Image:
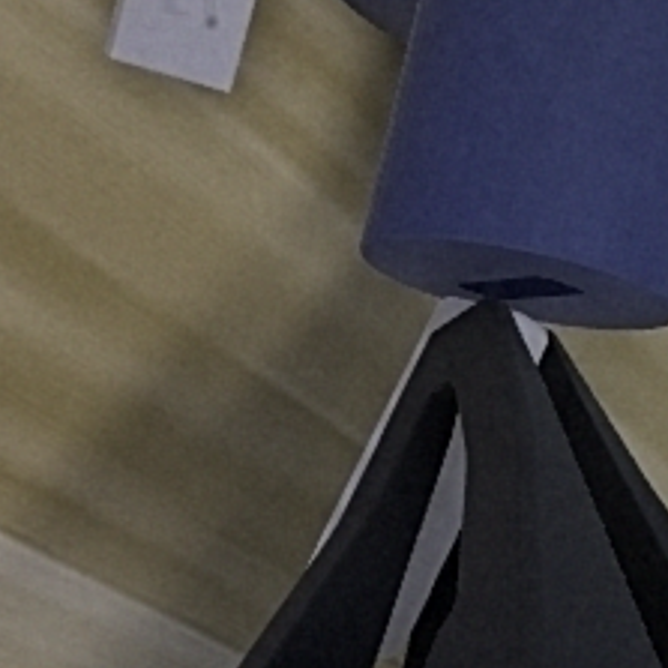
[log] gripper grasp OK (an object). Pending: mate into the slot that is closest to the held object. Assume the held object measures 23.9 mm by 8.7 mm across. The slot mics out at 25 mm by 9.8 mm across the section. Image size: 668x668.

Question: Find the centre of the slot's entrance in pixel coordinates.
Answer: (518, 288)
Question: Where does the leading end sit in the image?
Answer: (496, 310)
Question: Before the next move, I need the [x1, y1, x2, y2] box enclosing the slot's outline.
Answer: [451, 275, 591, 300]
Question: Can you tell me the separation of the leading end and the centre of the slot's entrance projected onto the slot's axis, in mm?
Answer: 4.8 mm
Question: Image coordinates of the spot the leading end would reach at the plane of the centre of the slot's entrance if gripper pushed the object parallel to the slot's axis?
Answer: (502, 280)
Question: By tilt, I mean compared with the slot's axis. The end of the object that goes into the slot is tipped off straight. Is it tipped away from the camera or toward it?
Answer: toward
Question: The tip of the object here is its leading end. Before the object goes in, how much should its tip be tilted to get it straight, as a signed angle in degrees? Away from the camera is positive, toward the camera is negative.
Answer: +2°
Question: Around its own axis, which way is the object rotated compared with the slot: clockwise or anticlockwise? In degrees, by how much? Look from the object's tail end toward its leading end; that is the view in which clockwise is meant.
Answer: clockwise, 1 deg
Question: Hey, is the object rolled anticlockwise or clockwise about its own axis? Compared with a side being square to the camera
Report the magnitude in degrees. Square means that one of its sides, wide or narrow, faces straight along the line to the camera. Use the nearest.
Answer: clockwise, 32 deg
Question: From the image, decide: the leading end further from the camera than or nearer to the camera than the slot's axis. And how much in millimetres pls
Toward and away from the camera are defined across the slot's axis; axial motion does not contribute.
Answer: Can't tell exactly from this view: probably between 10.0 mm nearer and 0.0 mm. I'd look again from closer, or from another side.
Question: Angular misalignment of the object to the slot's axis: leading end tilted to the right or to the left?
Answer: right
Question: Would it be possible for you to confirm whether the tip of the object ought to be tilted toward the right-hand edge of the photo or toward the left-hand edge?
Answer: It ought to be tilted toward the left-hand edge.
